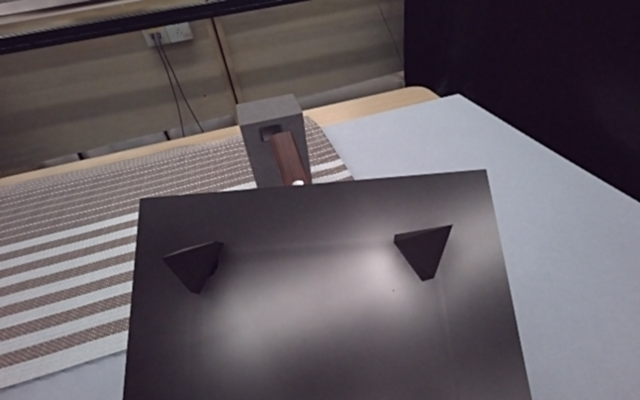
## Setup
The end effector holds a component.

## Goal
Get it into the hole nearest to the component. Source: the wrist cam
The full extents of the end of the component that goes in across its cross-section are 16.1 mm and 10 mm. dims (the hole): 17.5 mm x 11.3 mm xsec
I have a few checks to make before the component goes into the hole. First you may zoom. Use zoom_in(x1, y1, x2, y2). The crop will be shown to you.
zoom_in(210, 70, 320, 180)
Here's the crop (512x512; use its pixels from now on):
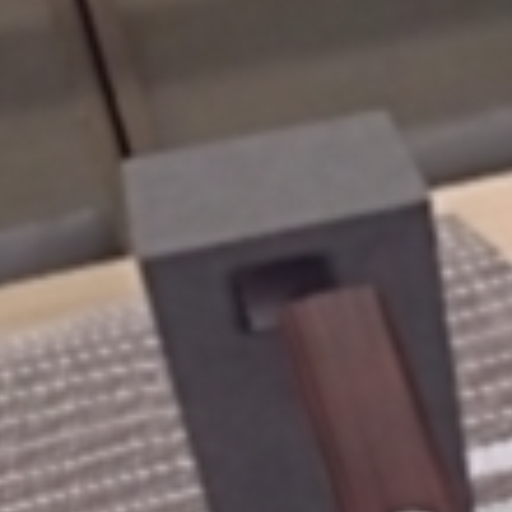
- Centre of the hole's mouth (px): (286, 292)
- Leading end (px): (333, 317)
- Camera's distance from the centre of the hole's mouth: 25.1 cm
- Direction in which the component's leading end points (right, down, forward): [-0.25, -0.62, 0.74]
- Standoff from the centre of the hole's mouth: 28.3 mm
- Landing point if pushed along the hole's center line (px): (304, 237)
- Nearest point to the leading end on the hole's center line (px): (312, 376)
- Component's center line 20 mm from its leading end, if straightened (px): (357, 385)

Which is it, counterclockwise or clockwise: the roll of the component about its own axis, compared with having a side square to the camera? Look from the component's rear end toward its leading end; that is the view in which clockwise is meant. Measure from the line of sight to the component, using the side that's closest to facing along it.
Clockwise

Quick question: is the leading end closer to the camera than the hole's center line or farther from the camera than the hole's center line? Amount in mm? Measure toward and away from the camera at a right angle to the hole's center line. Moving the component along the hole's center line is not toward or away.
8.3 mm closer

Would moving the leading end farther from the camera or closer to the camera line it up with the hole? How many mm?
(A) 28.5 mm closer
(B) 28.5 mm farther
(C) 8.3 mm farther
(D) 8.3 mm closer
C

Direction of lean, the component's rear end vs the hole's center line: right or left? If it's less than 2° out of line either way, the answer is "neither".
neither
